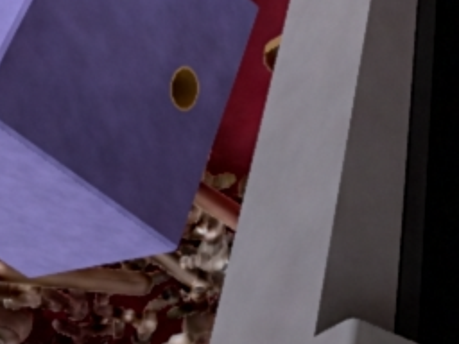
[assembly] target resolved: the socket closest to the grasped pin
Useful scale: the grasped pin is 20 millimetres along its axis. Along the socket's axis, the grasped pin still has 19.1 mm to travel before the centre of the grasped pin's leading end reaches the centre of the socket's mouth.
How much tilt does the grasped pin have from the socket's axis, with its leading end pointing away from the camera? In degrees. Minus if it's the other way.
3.0

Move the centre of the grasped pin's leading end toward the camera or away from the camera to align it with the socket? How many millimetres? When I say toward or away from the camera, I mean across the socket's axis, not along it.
Away, 7 mm

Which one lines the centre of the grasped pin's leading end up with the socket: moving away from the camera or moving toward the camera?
Away

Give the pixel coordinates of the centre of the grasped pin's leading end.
(271, 60)

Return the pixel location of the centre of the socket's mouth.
(184, 88)

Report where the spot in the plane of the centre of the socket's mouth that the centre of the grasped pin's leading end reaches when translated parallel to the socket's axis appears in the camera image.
(143, 94)

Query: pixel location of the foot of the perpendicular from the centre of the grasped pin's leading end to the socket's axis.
(309, 55)
